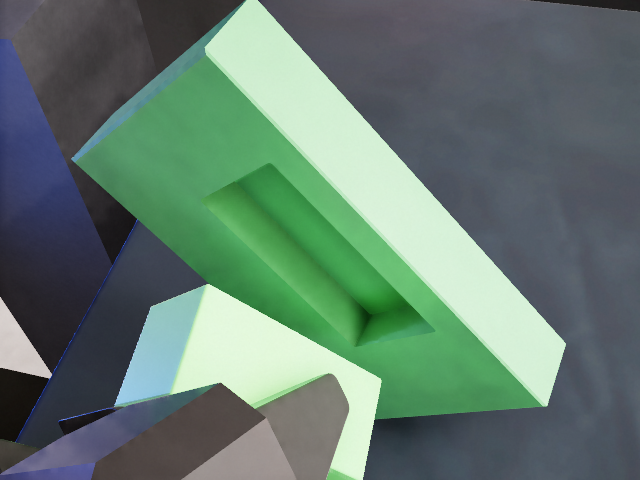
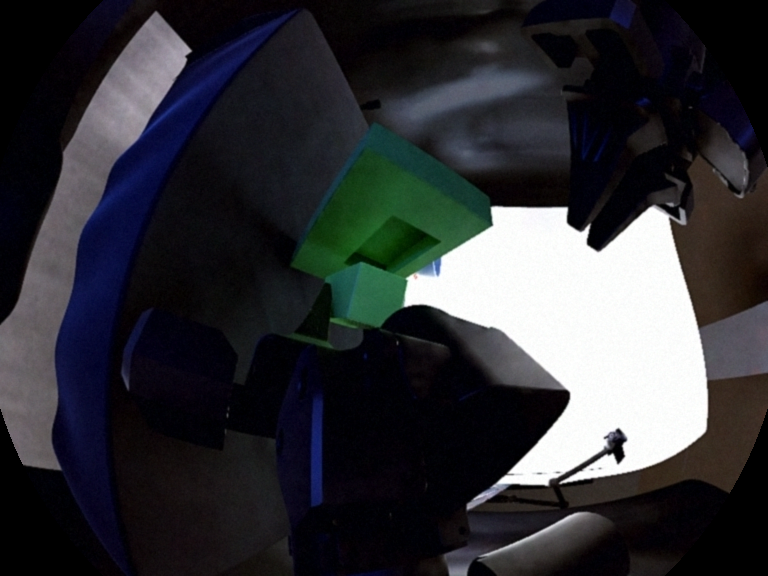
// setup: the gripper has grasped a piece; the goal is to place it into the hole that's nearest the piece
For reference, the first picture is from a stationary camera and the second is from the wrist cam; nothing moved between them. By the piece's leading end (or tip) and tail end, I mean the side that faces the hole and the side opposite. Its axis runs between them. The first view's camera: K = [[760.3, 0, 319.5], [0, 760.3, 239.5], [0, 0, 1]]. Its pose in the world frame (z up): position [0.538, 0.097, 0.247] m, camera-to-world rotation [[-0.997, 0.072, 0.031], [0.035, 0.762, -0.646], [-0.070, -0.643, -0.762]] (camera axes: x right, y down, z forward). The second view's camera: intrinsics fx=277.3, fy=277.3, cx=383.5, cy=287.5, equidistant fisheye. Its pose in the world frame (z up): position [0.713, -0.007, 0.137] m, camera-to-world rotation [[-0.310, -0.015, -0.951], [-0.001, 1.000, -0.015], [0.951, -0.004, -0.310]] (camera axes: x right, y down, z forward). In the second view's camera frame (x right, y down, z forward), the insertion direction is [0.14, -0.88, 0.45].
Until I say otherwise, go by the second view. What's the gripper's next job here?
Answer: Swing the piece's tail end 4° to the right and 14° nearer to the camera, pivoting on its leading end. Move the piece 12.8 mm to the right. Then push it straight in.
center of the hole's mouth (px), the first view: [317, 265]
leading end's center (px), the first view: [269, 342]
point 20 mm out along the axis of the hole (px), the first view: [284, 322]
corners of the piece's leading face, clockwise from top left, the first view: [150, 305], [208, 282], [383, 379], [317, 390]
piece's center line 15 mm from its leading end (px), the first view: [254, 395]
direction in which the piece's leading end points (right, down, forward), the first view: [0.22, -0.84, 0.49]
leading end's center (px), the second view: [361, 277]
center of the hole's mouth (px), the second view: [387, 253]
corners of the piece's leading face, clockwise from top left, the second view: [325, 276], [361, 261], [408, 279], [362, 289]
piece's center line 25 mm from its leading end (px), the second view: [351, 318]
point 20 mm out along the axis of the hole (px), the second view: [383, 280]
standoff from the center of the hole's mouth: 21.1 mm
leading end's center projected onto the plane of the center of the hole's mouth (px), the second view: [367, 249]
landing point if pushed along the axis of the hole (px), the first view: [303, 284]

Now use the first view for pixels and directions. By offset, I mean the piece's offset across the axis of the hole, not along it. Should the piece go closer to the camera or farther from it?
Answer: Closer
